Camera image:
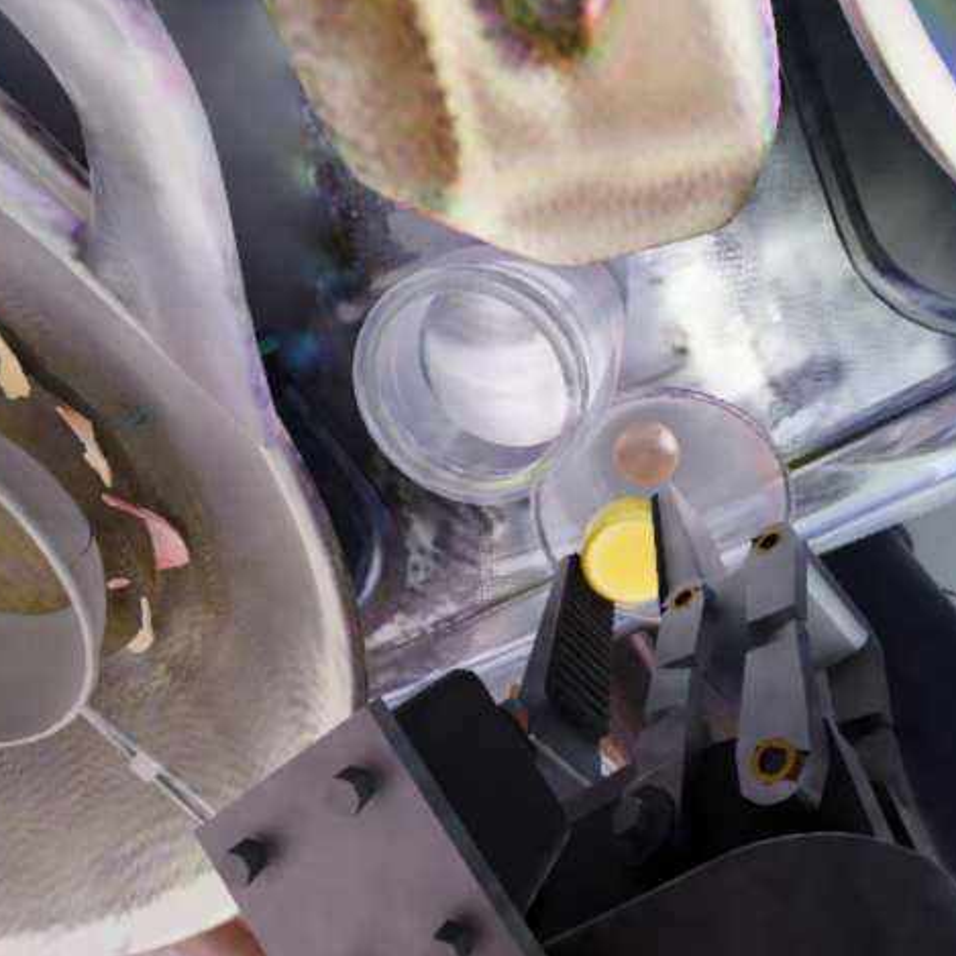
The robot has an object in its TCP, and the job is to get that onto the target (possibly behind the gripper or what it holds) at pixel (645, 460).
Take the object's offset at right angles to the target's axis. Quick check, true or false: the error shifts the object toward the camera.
False
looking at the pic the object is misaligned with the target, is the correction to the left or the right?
to the right
